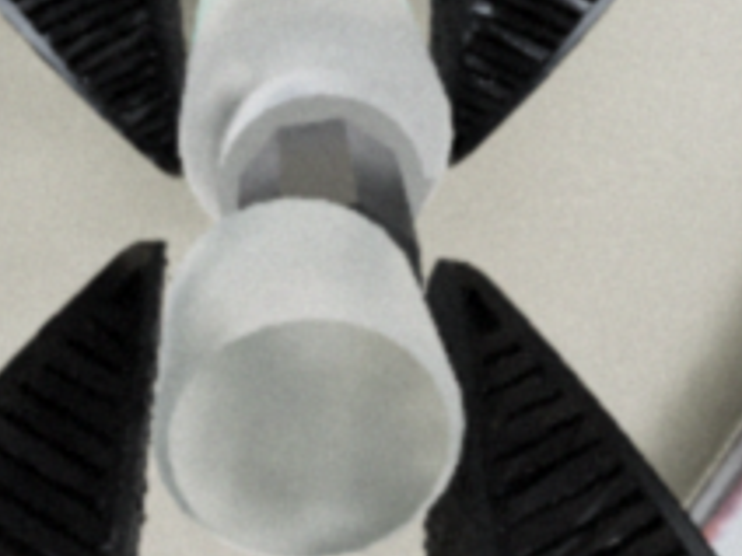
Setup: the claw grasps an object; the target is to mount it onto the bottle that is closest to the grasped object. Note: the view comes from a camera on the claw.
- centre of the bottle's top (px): x=331, y=288
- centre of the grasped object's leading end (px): x=293, y=319
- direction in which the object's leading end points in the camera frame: [-0.04, -0.29, 0.96]
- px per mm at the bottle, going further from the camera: 7.7
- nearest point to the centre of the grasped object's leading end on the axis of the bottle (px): x=335, y=319
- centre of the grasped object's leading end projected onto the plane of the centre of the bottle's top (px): x=292, y=288

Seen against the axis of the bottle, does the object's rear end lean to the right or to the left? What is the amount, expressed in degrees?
2° right

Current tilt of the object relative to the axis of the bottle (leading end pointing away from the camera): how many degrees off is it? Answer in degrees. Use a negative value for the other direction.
+8
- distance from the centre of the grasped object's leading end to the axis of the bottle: 4.4 mm
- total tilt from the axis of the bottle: 8°
